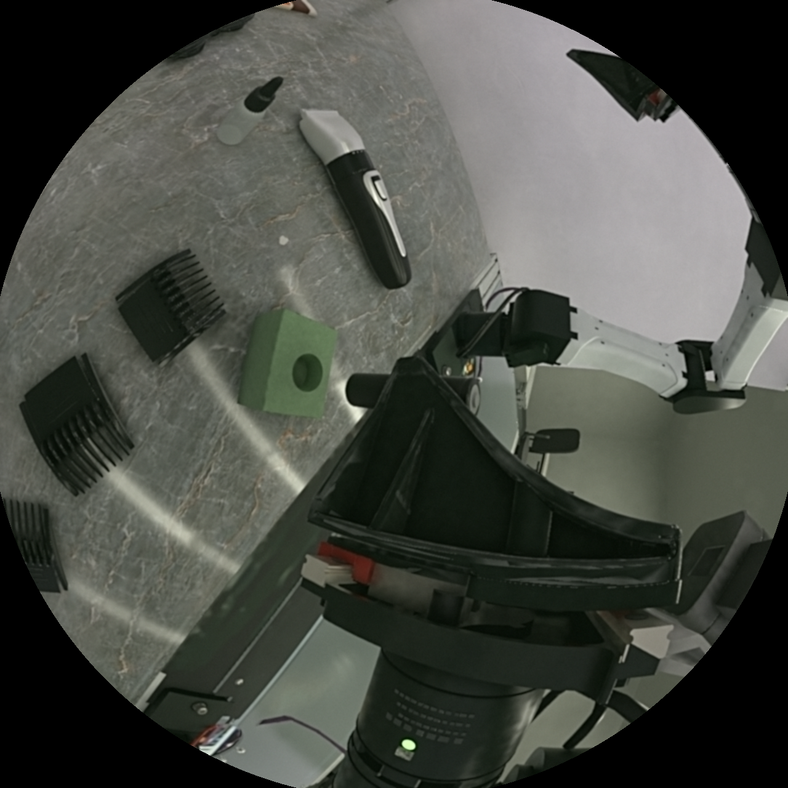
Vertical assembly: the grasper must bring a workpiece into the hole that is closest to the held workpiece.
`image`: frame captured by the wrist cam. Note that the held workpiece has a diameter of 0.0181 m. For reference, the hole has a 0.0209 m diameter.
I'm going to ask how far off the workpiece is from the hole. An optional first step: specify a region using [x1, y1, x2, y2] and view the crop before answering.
[240, 330, 400, 490]
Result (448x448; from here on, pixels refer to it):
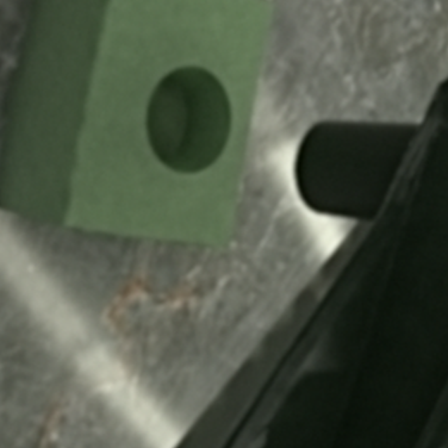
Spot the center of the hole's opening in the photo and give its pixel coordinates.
x=190, y=119
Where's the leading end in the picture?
x=324, y=167
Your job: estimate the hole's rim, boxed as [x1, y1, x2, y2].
[145, 65, 231, 174]
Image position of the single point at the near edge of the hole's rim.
x=145, y=115
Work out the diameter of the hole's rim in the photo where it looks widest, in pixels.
109 px
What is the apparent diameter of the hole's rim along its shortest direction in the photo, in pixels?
86 px
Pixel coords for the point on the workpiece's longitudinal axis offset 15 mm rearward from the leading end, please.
x=386, y=172
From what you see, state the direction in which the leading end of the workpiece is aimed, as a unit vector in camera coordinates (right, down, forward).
[-0.82, -0.07, 0.56]
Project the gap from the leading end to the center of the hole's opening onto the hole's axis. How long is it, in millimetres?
21 mm
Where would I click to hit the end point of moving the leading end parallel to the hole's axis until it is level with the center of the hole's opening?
x=251, y=160
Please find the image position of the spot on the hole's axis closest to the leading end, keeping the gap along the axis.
x=261, y=123
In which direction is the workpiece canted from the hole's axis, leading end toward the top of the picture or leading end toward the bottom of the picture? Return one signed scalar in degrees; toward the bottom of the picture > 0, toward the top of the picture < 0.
1
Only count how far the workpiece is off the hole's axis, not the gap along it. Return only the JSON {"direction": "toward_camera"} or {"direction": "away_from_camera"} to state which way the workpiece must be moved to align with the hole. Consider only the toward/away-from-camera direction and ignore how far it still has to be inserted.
{"direction": "toward_camera"}
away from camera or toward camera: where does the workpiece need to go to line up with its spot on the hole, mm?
toward camera, 17 mm
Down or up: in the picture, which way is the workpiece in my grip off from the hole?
down
